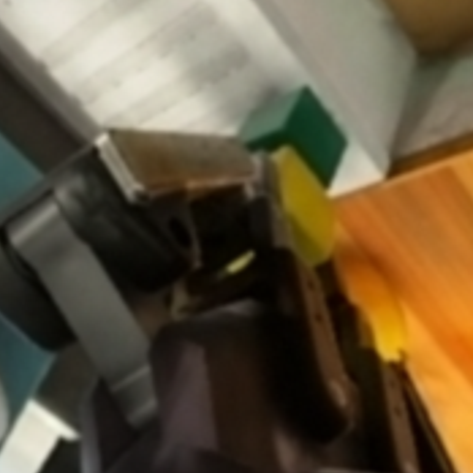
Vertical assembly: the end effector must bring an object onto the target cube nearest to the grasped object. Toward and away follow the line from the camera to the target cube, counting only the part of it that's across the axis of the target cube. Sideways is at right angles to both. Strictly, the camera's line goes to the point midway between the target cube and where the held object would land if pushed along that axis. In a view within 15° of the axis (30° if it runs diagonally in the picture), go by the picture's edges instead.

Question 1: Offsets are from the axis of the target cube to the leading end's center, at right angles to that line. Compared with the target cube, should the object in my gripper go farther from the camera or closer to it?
It should go farther from the camera.
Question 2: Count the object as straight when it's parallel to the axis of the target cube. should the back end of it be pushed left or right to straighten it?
left
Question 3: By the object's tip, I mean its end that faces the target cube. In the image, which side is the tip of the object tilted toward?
Left
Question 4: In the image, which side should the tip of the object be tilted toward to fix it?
Right
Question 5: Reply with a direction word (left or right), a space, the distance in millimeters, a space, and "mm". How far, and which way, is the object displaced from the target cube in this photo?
right 4.6 mm
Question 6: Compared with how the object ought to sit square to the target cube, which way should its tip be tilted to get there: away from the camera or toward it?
Toward it
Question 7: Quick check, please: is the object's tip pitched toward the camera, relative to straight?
No
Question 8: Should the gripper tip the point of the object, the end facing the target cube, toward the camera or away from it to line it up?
Toward the camera
